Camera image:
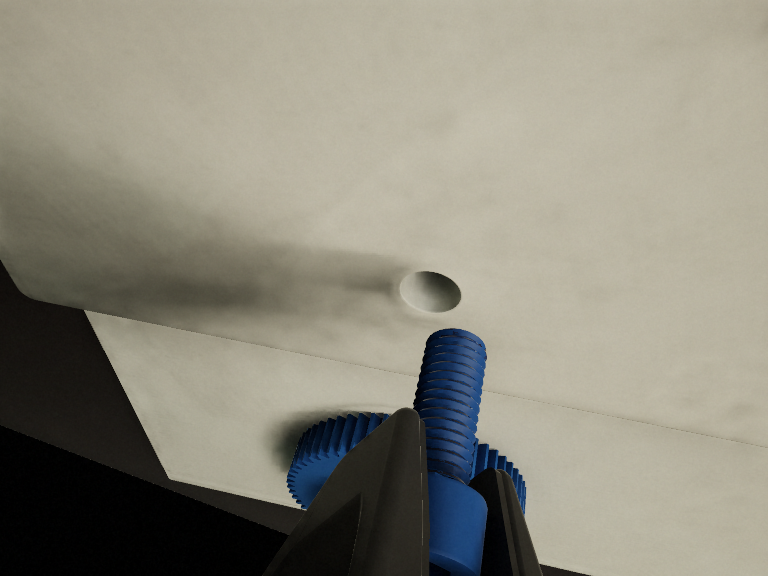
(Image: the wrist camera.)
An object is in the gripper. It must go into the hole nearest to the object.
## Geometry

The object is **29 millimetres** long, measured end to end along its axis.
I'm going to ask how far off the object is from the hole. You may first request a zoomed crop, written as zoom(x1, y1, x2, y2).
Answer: zoom(270, 186, 660, 576)
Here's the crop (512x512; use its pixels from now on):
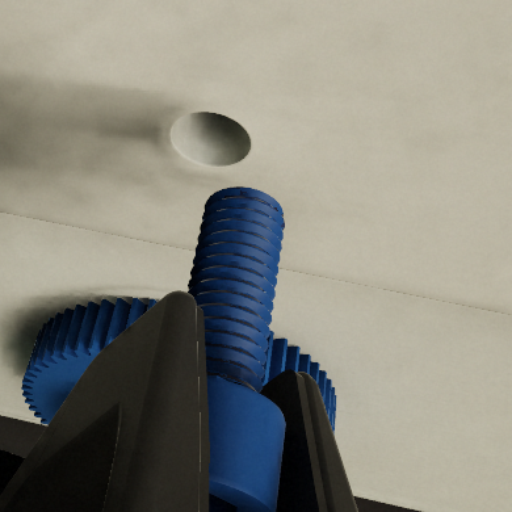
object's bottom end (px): (245, 211)
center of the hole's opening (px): (210, 140)
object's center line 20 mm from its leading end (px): (212, 401)
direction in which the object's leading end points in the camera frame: [0.21, -0.76, 0.62]
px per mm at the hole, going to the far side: 5.8
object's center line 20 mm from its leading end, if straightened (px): (213, 398)
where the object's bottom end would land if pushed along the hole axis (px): (258, 132)
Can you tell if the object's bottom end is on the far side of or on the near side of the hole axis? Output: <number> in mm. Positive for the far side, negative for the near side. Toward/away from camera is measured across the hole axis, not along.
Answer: -2.9
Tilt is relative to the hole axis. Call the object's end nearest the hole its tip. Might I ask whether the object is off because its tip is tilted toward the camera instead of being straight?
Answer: Yes
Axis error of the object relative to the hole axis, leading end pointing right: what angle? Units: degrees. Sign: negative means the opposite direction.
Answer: 0
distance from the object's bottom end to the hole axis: 5.8 mm
